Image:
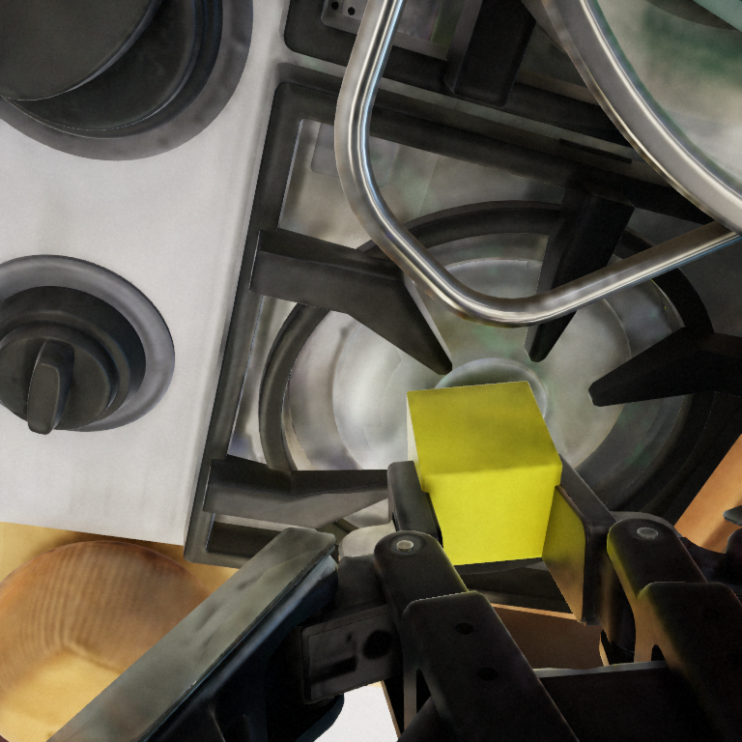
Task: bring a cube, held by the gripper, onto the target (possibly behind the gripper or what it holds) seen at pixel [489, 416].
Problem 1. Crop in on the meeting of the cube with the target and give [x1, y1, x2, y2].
[350, 310, 620, 580]
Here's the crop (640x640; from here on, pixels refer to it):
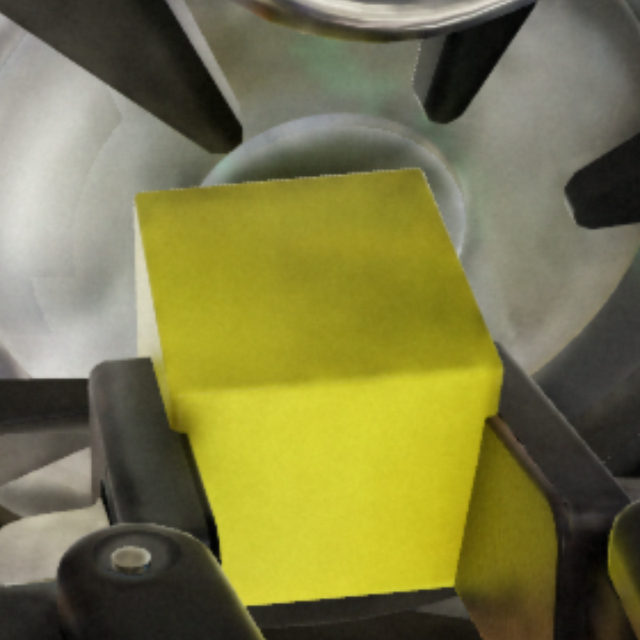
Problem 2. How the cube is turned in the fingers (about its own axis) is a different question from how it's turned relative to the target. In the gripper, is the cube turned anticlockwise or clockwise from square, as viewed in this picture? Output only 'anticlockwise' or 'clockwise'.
anticlockwise
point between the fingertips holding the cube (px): [297, 426]
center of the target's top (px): [329, 252]
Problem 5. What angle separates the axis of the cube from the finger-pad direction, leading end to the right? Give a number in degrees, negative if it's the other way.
0
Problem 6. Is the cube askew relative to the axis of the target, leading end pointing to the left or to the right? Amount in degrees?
0°
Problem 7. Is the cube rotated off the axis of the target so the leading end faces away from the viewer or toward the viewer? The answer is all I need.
toward
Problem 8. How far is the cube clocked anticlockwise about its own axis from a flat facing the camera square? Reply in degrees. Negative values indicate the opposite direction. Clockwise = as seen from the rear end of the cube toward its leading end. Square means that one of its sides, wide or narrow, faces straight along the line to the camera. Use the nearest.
-13
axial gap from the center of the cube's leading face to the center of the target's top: 5.4 mm
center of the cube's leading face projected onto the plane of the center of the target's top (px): [265, 254]
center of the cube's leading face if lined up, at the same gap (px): [340, 284]
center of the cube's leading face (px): [274, 287]
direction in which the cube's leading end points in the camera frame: [-0.07, -0.59, 0.80]
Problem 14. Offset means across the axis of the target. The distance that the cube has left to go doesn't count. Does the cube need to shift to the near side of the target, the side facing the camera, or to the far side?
far
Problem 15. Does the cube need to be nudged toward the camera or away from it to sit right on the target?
Away from it
